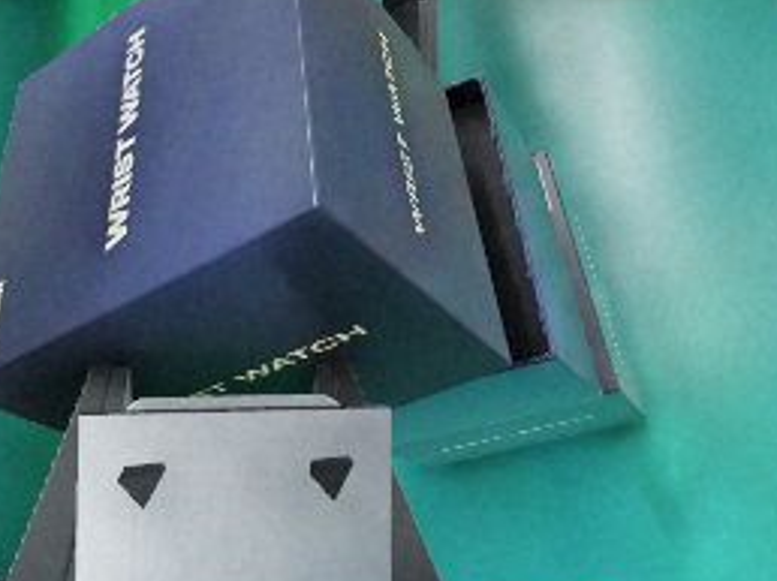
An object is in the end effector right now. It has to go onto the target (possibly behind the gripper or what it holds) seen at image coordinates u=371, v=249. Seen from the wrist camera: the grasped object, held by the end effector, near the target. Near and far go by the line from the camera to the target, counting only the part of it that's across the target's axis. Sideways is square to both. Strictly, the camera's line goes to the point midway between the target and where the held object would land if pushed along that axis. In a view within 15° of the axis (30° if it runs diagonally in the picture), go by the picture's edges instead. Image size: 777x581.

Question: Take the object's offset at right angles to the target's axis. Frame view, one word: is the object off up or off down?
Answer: down
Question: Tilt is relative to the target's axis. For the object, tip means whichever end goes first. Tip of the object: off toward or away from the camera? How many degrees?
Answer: Toward, 14°
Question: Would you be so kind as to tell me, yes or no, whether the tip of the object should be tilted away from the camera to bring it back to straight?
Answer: Yes
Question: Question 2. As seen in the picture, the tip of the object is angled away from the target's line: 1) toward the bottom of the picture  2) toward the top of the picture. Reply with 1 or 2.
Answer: 1
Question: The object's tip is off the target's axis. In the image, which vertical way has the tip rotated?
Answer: Down
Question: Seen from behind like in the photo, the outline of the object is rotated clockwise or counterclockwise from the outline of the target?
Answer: counterclockwise
